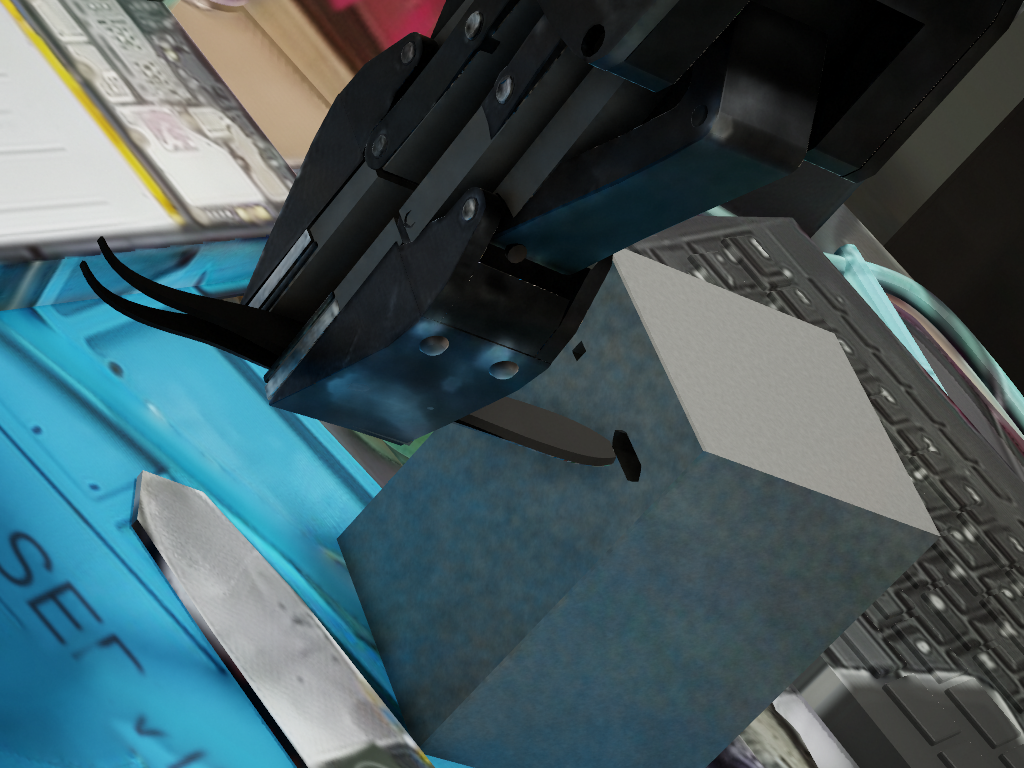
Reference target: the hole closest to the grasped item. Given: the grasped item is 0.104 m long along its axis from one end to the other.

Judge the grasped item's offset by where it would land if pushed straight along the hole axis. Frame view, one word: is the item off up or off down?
down
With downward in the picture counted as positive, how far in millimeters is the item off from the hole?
+0.6 mm
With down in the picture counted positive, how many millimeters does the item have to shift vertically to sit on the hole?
-0.6 mm
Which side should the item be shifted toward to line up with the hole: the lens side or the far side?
the far side
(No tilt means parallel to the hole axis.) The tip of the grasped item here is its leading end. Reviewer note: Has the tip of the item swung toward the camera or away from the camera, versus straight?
The tip has swung 4° toward the camera.
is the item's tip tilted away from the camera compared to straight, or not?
no
